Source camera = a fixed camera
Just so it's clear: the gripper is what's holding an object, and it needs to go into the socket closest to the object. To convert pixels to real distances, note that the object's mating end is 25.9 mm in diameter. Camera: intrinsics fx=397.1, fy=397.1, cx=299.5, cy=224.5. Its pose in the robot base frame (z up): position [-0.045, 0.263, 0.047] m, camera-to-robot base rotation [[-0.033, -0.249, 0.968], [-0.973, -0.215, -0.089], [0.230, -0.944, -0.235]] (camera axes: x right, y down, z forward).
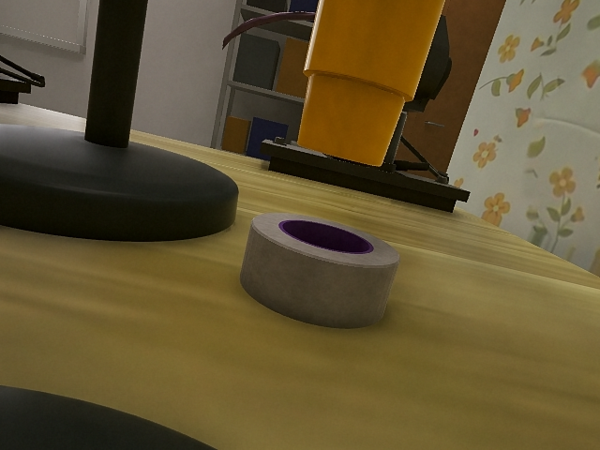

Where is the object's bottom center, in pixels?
[338, 155]
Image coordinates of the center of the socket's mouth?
[326, 235]
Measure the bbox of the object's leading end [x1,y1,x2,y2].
[296, 144, 381, 167]
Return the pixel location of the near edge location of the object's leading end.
[337, 157]
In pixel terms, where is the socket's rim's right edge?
[369, 246]
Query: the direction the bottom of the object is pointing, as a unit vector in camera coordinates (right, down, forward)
[-0.24, 0.94, 0.22]
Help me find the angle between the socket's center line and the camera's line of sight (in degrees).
76 deg
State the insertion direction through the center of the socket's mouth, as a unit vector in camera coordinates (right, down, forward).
[-0.23, 0.94, 0.23]
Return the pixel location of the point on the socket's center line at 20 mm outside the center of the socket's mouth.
[343, 169]
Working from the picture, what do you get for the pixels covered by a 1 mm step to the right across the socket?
3.4
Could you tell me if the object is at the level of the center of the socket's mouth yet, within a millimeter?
no
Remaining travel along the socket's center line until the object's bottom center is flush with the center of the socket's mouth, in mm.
23.6 mm
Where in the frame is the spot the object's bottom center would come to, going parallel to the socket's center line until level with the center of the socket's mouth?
[318, 234]
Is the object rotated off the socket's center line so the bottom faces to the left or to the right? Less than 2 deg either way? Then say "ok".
ok
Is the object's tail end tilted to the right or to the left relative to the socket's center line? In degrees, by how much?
right, 1 deg
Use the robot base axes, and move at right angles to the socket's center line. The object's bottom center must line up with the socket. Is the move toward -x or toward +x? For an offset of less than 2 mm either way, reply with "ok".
ok
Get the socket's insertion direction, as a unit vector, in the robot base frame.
[0.00, 0.00, -1.00]
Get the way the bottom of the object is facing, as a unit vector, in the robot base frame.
[-0.01, 0.02, -1.00]
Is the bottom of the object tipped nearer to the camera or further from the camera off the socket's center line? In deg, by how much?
nearer, 1 deg
